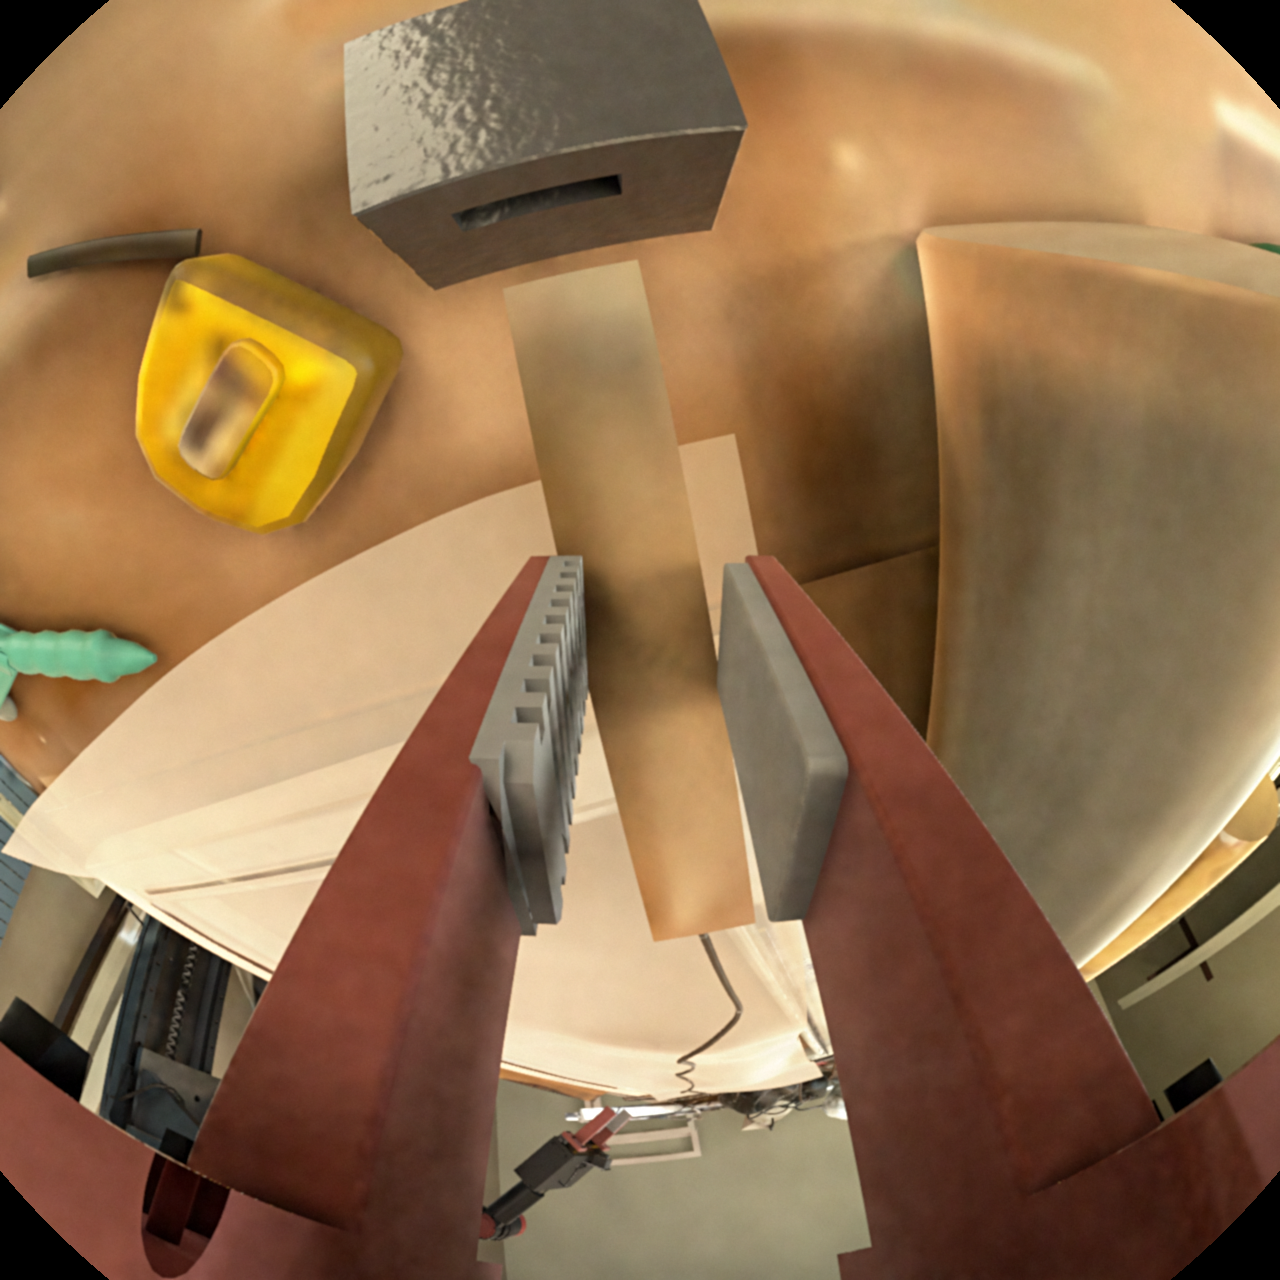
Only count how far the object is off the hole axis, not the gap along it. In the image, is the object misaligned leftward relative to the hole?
No
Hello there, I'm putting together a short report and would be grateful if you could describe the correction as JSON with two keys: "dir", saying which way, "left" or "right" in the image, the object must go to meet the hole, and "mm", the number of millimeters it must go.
{"dir": "left", "mm": 2.1}
